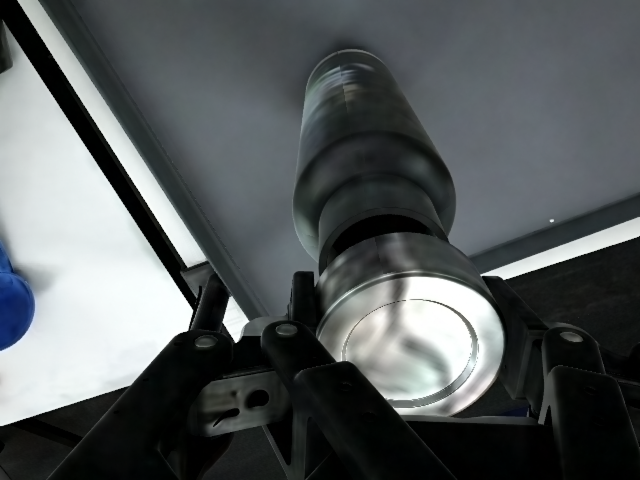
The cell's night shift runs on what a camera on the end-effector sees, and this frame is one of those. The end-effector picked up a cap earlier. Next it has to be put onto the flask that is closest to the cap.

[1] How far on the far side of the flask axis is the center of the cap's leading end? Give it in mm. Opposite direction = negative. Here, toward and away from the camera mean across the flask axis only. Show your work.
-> Leading end at [397, 309], flask at [385, 267]
Gap along the axis ≈ 22.1 mm
Pushed straight on, it lands at [388, 272]
Its miss has a component of 5.8 px farther from the camera
Scale that way ≈ 2.34 px/mm
Offset = 5.8 / 2.34 = 2.5 mm
Answer: 2.5

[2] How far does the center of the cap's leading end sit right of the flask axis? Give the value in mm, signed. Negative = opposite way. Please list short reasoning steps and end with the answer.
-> Leading end at [397, 309], flask at [385, 267]
Gap along the axis ≈ 22.1 mm
Pushed straight on, it lands at [388, 272]
Its miss has a component of 2.3 px right
Scale that way ≈ 2.8 px/mm
Offset = 2.3 / 2.8 = 0.8 mm
Answer: 0.8

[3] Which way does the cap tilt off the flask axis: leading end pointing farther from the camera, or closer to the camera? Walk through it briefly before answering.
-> If it were straight, the cap would be seen about 38° from end-on
It's seen about 35° from end-on
Its rear end leans 38 - 35 = 3° closer to the camera, so its leading end points farther from the camera
Answer: Farther

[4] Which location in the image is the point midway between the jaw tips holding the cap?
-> [392, 295]

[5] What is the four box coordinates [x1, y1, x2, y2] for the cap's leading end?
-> [310, 231, 484, 376]

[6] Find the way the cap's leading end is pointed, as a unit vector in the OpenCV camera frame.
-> [-0.02, -0.44, 0.90]

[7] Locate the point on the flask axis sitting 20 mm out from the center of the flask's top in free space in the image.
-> [392, 300]
